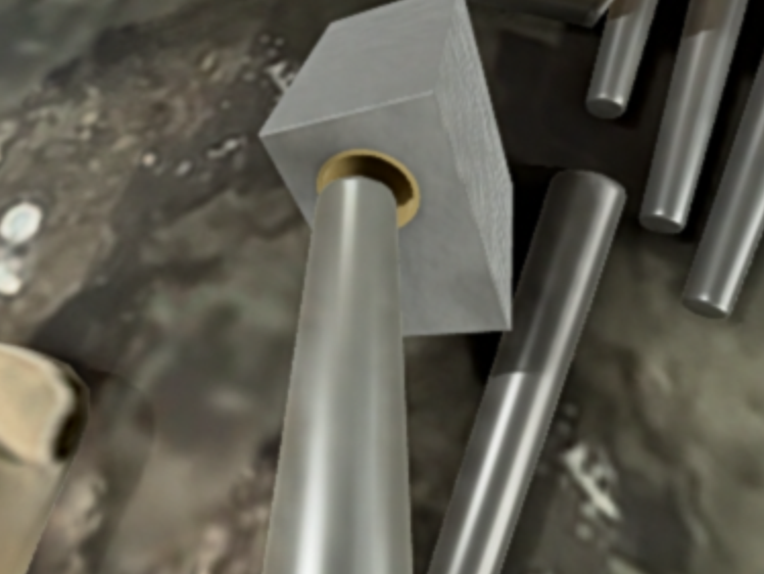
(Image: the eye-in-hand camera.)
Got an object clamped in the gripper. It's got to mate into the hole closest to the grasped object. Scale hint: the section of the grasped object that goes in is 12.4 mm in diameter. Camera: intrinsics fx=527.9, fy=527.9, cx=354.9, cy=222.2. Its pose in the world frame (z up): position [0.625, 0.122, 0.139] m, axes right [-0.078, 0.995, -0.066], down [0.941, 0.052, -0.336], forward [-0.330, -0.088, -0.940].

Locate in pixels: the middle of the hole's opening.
(367, 193)
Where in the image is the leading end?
(356, 199)
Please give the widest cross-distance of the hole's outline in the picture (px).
94 px
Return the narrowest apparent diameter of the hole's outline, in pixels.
71 px
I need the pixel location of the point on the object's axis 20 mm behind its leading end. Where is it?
(349, 342)
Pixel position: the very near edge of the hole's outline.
(379, 157)
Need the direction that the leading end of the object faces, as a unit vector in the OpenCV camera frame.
[0.04, -0.80, 0.60]
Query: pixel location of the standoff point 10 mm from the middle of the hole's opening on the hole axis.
(352, 238)
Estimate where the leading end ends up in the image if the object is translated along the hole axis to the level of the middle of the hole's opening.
(370, 159)
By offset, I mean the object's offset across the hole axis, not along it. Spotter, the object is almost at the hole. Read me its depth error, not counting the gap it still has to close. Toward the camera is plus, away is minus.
+6 mm
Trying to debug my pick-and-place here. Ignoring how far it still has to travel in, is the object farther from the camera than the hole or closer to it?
Closer
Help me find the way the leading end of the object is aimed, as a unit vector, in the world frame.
[-0.95, -0.05, -0.30]
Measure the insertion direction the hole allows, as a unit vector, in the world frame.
[-0.87, 0.12, -0.47]
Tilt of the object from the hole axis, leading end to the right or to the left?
left
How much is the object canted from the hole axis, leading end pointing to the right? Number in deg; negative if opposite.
-12
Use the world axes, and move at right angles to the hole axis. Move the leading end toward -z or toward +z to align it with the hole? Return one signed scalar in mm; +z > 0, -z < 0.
-6
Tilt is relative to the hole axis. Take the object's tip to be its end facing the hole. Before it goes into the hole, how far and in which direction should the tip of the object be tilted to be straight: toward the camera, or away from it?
8° away from the camera
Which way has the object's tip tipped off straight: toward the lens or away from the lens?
Toward the lens, by 8°.
